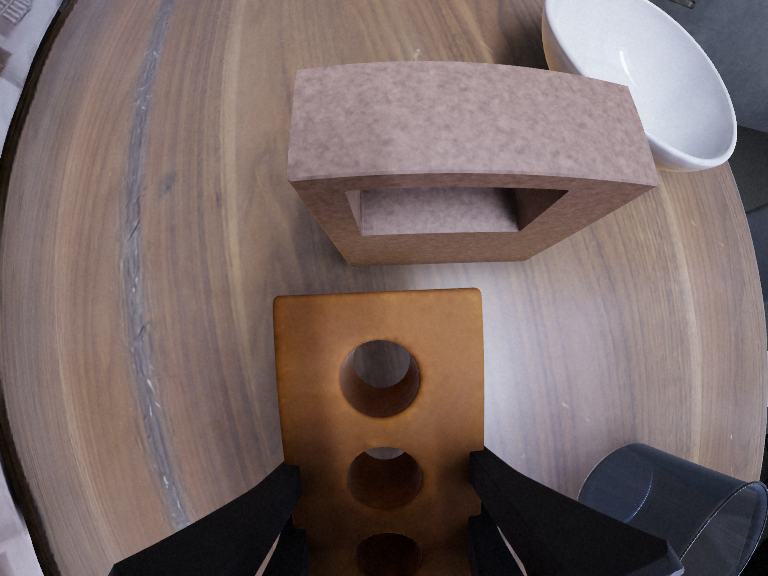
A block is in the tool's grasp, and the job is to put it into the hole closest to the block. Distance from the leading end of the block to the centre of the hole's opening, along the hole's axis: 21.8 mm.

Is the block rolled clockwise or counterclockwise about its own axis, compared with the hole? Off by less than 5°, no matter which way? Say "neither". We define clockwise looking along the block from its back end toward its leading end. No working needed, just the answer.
neither
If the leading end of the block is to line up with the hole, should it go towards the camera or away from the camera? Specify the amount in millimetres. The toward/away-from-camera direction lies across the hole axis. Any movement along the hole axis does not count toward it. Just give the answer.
Towards, 8 mm
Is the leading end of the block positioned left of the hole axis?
Yes
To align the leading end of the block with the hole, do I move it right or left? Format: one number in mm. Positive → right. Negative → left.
+23
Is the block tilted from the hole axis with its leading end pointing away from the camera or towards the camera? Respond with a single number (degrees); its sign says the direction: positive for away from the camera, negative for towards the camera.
-3
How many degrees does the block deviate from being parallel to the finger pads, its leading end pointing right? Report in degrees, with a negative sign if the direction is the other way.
0
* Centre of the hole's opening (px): [451, 214]
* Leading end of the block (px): [377, 295]
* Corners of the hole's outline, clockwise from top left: [344, 191], [570, 190], [519, 231], [361, 235]
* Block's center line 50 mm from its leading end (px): [384, 452]
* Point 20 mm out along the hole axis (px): [456, 282]
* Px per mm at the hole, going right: 3.4
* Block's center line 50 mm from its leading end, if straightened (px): [383, 454]
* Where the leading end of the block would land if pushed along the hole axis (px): [375, 225]
